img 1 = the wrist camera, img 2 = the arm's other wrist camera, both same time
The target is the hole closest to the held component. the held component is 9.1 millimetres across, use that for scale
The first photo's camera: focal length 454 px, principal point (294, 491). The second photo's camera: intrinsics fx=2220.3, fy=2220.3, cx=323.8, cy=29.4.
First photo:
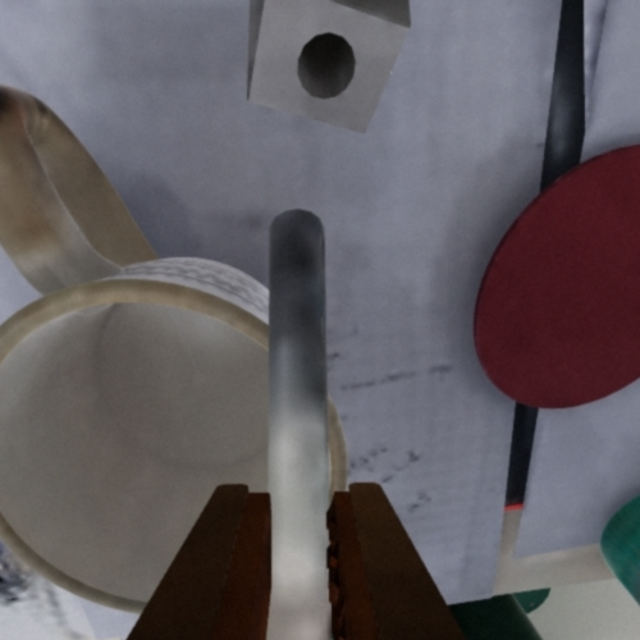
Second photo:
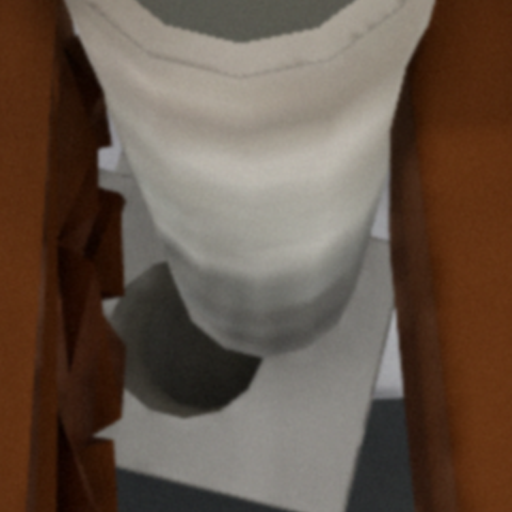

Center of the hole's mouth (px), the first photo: (326, 67)
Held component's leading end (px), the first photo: (296, 227)
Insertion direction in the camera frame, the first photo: [0.00, -0.97, 0.23]
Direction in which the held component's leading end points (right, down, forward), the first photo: [0.00, -0.99, 0.16]
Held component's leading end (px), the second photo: (266, 267)
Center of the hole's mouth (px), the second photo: (186, 337)
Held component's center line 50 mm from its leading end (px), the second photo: (254, 38)
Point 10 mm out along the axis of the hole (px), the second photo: (179, 334)
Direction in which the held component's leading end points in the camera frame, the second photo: [-0.02, 0.23, 0.97]
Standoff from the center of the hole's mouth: 30.0 mm
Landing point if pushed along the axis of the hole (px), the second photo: (269, 291)
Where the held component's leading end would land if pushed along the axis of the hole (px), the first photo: (295, 85)
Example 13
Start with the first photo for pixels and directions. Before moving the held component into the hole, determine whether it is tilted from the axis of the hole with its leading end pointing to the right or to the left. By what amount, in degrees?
0 degrees
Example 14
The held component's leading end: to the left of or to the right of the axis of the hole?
Left
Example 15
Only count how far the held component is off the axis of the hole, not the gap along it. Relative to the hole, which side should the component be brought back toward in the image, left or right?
Right
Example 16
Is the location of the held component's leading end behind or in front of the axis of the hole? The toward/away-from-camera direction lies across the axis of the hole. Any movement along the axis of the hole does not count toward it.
Behind
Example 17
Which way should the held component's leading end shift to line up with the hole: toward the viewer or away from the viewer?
Toward
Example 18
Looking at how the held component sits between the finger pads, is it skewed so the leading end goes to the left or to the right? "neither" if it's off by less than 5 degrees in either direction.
neither
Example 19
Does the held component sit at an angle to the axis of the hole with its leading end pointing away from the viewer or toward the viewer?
Toward
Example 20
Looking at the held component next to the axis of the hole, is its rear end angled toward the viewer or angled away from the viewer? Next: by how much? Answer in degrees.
Away, 4 degrees
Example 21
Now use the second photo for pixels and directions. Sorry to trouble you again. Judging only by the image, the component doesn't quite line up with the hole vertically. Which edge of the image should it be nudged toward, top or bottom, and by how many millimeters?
Bottom, 2.9 mm
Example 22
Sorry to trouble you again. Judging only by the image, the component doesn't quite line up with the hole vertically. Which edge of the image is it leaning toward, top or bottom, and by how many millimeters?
Top, 2.9 mm
